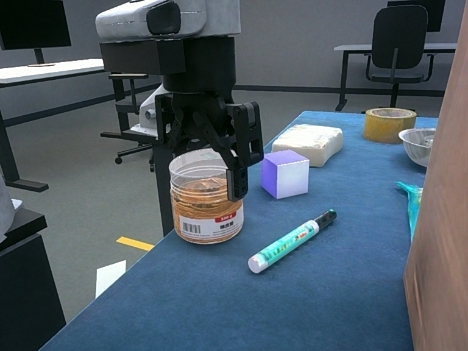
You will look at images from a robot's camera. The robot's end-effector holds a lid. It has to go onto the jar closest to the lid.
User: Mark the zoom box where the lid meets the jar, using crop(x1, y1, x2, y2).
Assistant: crop(120, 100, 260, 240)
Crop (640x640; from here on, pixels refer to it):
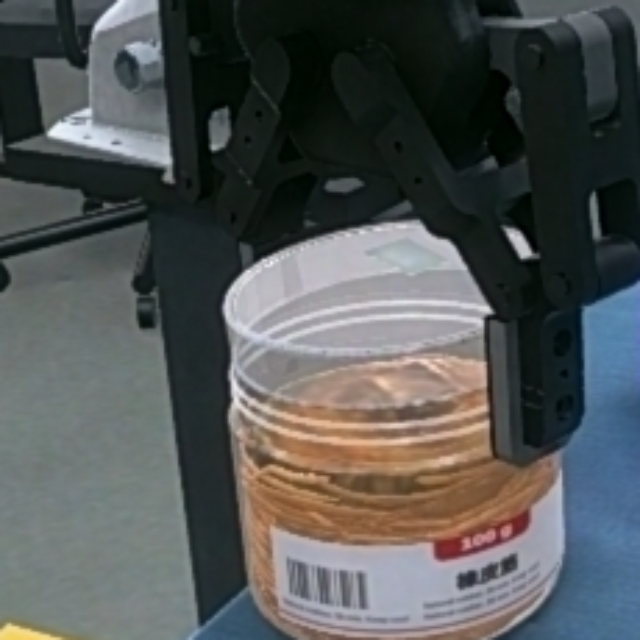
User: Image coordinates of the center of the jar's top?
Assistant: (392, 356)
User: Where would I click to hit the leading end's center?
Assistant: (399, 333)
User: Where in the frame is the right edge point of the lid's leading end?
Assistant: (565, 313)
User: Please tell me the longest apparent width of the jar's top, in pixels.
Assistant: 325
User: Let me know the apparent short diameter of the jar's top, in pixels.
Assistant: 124
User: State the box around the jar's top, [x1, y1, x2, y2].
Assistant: [228, 299, 553, 425]
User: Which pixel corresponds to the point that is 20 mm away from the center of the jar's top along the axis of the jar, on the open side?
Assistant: (387, 280)
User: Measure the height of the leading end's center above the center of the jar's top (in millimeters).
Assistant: 4.9
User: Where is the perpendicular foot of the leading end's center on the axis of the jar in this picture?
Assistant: (391, 338)
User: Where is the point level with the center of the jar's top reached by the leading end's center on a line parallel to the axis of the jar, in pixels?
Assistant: (401, 351)
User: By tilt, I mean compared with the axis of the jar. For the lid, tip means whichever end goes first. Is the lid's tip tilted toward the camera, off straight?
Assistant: No.
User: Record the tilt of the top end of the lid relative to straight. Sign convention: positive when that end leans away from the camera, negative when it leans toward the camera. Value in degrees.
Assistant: -2°
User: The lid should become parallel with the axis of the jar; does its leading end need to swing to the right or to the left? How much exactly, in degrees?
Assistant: 4° left
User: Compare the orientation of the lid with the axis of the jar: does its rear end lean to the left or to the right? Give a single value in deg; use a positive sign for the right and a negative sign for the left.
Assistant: -4
